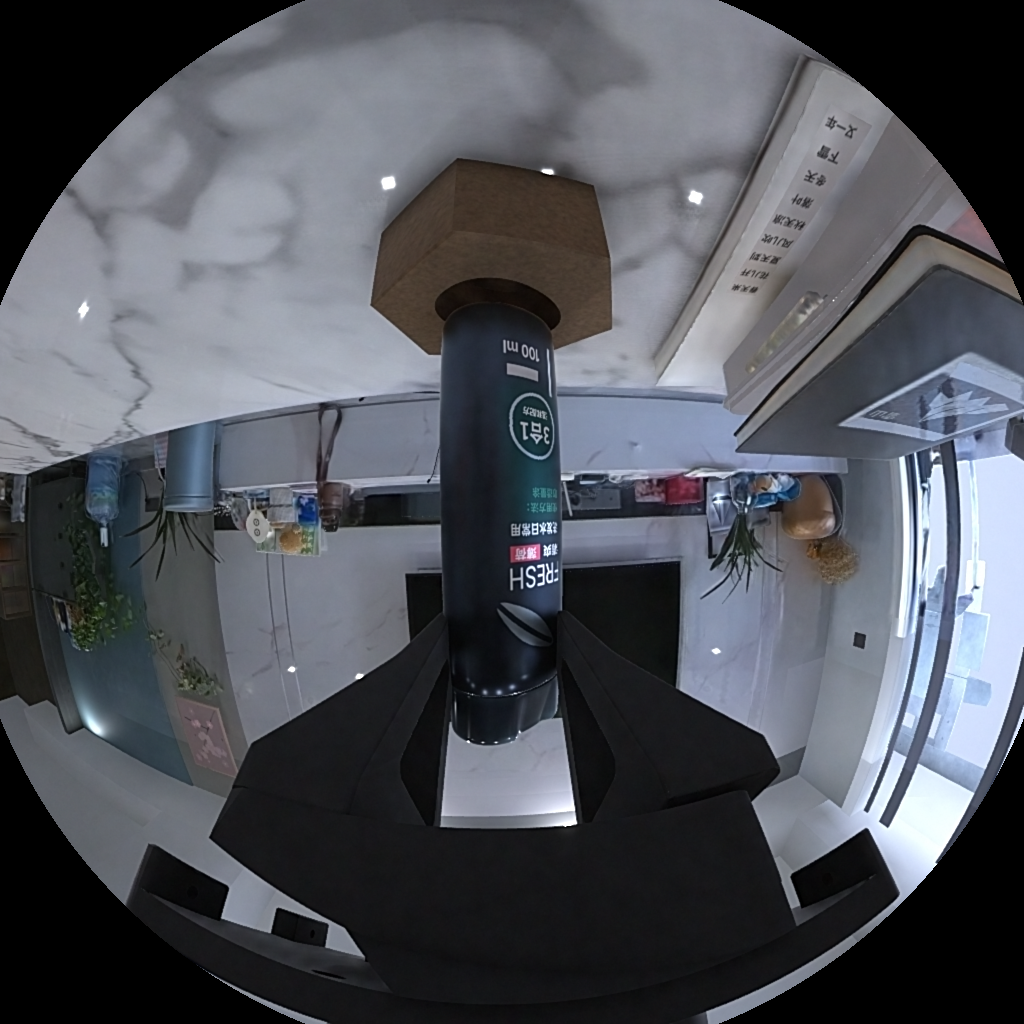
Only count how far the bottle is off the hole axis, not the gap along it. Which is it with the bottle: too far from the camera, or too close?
Too far from the camera, 3.6 mm.
